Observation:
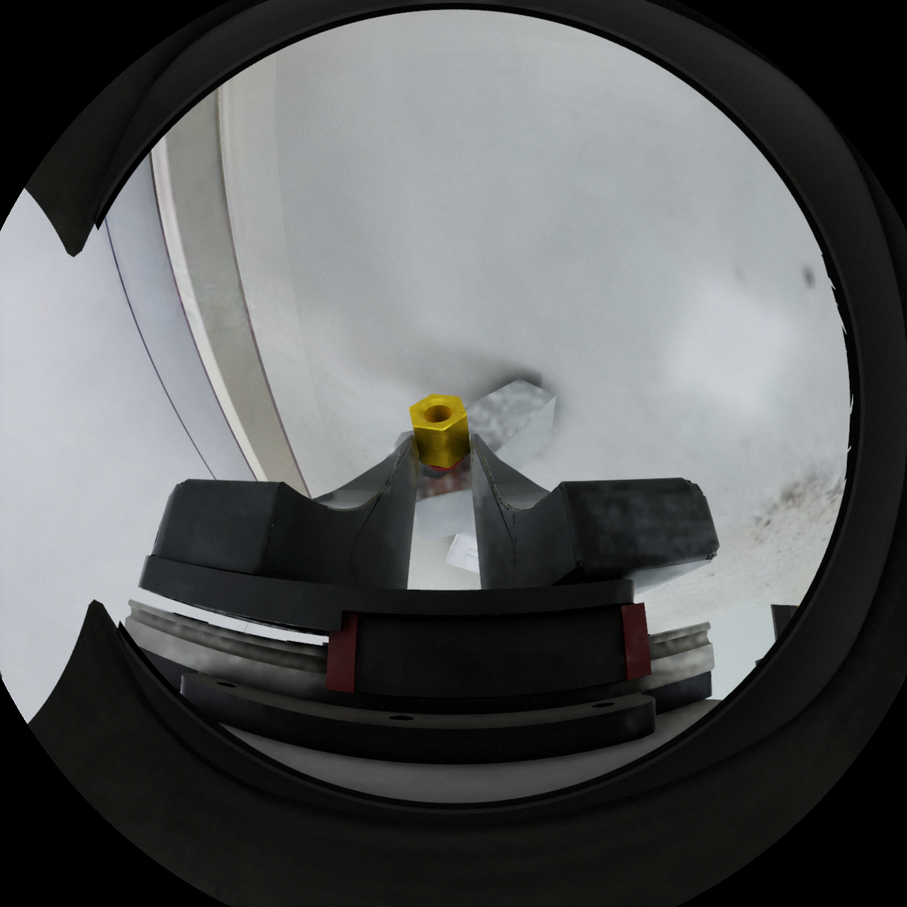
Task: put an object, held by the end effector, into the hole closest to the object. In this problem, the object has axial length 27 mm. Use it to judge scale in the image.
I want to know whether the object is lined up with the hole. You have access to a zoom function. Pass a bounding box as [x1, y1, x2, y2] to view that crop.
[360, 390, 520, 550]
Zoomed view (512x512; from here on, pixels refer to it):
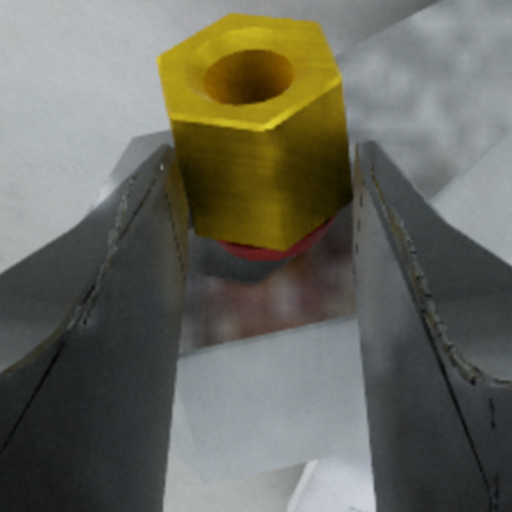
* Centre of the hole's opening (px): (237, 216)
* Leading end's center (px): (270, 214)
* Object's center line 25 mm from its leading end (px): (248, 77)
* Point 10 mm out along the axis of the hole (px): (228, 166)
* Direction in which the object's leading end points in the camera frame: [0.10, 0.70, 0.71]
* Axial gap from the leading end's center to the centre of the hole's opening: 2.8 mm
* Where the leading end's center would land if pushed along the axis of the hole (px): (272, 227)
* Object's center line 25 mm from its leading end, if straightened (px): (251, 76)
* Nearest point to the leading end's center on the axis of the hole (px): (234, 203)
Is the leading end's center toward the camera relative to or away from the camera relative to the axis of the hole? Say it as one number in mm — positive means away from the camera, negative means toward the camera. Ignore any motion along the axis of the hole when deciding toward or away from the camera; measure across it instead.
-3.4
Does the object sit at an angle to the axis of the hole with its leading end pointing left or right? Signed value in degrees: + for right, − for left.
1
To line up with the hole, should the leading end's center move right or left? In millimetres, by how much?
Left, 4.8 mm
